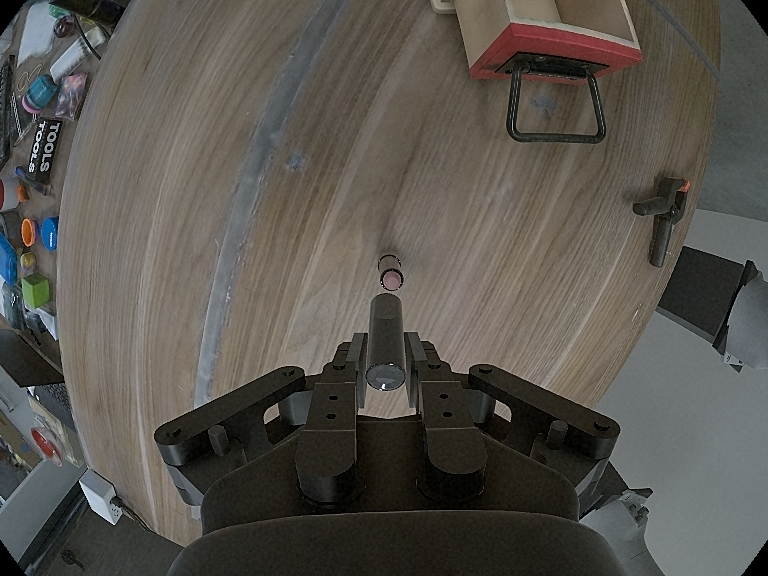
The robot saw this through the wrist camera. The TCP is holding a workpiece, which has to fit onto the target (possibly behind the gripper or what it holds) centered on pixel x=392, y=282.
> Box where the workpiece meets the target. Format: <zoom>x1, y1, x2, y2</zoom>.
<zoom>330, 240, 430, 340</zoom>
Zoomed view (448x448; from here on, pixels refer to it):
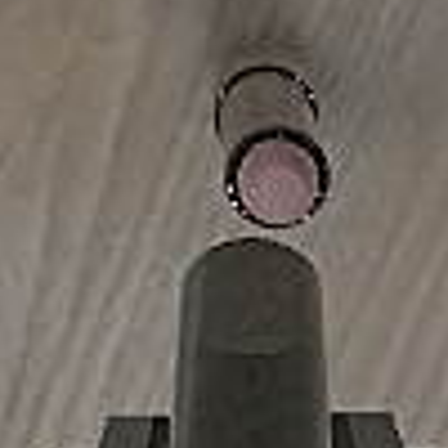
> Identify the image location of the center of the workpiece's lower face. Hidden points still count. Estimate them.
(251, 298)
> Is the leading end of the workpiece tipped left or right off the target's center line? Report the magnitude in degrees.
Right, 4°
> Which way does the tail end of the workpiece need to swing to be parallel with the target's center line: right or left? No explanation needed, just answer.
Right
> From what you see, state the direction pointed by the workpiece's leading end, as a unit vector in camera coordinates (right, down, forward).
[0.01, -0.51, 0.86]
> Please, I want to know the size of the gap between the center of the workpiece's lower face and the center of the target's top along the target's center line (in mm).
25 mm
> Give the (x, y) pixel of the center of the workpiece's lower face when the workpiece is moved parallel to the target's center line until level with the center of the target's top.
(245, 238)
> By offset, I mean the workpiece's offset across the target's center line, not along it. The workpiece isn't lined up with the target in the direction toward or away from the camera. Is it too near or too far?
Too far
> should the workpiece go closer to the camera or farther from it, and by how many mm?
closer to the camera, 6 mm
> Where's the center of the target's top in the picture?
(280, 191)
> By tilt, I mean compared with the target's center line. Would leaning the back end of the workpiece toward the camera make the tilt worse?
No
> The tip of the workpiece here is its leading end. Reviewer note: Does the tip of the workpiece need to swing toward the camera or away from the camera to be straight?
The tip needs to swing 13° away from the camera.
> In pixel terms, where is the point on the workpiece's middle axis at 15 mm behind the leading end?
(251, 367)
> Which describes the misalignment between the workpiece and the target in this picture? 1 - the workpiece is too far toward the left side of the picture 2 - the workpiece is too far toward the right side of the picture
1
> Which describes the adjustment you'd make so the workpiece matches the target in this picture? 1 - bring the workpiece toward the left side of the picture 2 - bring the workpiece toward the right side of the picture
2
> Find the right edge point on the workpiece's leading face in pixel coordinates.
(323, 291)
